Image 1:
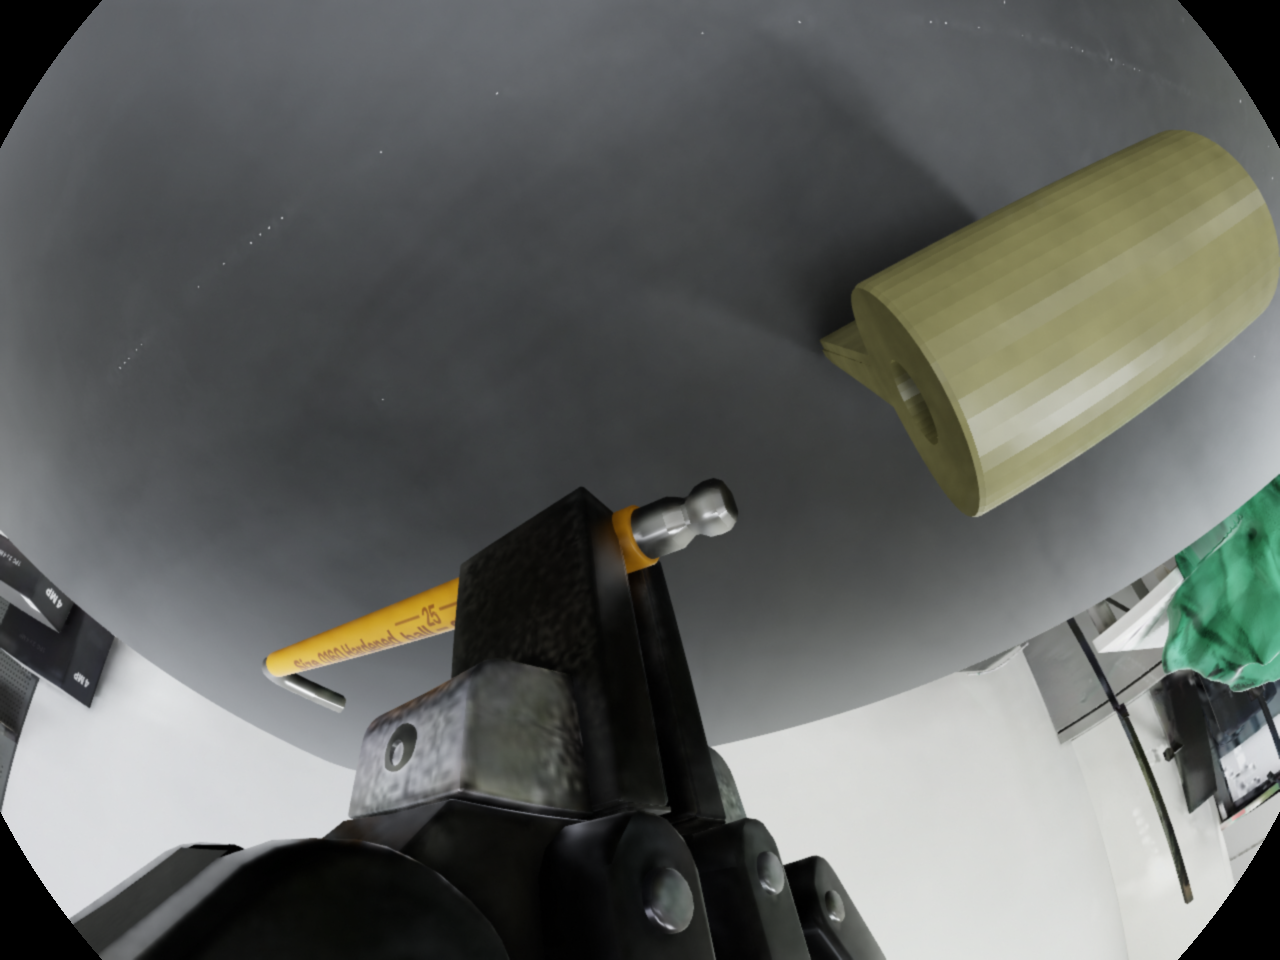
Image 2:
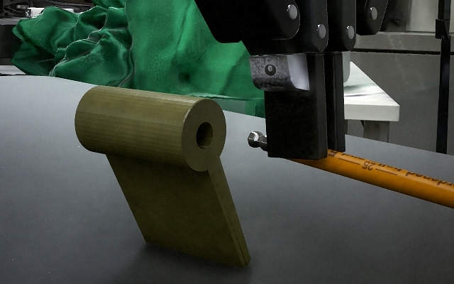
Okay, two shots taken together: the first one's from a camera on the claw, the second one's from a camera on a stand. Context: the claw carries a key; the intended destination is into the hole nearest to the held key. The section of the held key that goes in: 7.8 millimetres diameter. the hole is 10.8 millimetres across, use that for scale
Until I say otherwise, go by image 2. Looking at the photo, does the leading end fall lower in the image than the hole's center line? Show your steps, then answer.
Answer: Leading end at [251, 138], hole at [204, 135]
Gap along the axis ≈ 23.9 mm
Pushed straight in, it lands at [200, 130]
Its miss has a component of 4.3 px toward the top of the picture
Scale that way ≈ 2.55 px/mm
Offset = 4.3 / 2.55 = 1.7 mm
So: No
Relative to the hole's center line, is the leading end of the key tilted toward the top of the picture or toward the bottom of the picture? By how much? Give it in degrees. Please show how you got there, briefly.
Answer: Leading end at [251, 138]
50 mm back along its center line: [370, 171]
If it were straight, that would be at [372, 156]
The difference has a component of 15.5 px toward the bottom of the picture
At about 2.96 px/mm, that's 15.5 / 2.96 = 5.2 mm
Its rear end leans asin(5.2 / 50) = 6° that way, so its leading end points toward the top of the picture
So: 6° up
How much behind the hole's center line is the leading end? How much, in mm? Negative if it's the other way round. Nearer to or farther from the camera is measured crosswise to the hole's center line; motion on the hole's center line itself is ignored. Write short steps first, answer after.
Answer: Image 2: leading end at [251, 138], hole at [204, 135]
Image 1: leading end at [729, 500], hole at [914, 402]
Let g be the gap along the axis, d the offset away from image 2's camera, and s the offset downward in image 2
s ≈ -1.7 mm
In image 2 it looks 17.3 mm out along the axis: 0.8 g + 0.6 d = 17.3
In image 1 it looks 22.7 mm out along the axis: 0.98 g + 0.18 d + 0.11 s = 22.7
Solving: g = 23.9 mm, d = -3.1 mm
So: -3.1
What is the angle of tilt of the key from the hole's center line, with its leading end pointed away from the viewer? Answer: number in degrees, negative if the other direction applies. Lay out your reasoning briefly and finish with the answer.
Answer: If it were straight, the key would be seen about 56° from end-on
It's seen about 57° from end-on
Its rear end leans 57 - 56 = 1° away from the viewer, so its leading end points toward the viewer
So: -1
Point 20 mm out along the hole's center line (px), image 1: [764, 483]
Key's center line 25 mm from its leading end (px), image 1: [559, 567]
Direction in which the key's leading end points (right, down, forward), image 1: [0.83, -0.37, -0.41]
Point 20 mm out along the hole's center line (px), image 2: [246, 141]
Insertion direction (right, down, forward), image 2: [-0.80, -0.13, 0.58]
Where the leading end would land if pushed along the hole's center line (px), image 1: [919, 399]
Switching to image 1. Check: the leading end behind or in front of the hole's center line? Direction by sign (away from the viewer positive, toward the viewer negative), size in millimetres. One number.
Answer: -3.3
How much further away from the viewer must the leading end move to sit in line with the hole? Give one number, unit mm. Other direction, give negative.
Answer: 3.3
